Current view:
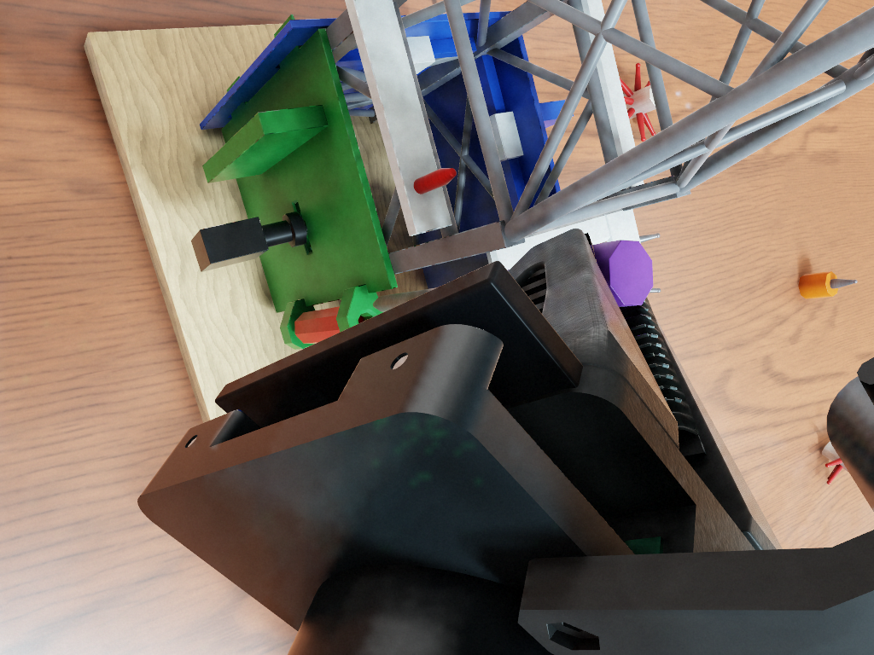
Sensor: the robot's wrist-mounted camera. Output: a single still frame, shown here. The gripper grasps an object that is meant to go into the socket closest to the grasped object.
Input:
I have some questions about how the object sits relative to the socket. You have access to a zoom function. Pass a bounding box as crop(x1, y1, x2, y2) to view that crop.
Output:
crop(330, 280, 430, 380)
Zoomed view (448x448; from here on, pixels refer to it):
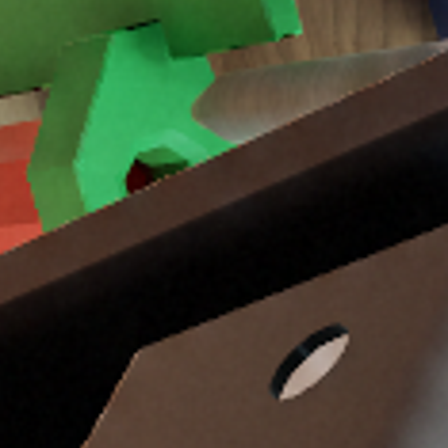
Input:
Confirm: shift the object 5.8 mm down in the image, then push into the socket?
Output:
Yes. It's already straight, so go ahead.
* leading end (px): [201, 111]
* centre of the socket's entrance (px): [167, 184]
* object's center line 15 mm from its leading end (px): [292, 100]
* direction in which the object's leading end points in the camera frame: [-0.56, 0.03, 0.83]
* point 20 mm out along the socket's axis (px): [282, 169]
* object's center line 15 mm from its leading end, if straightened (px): [290, 96]
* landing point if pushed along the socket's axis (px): [158, 118]
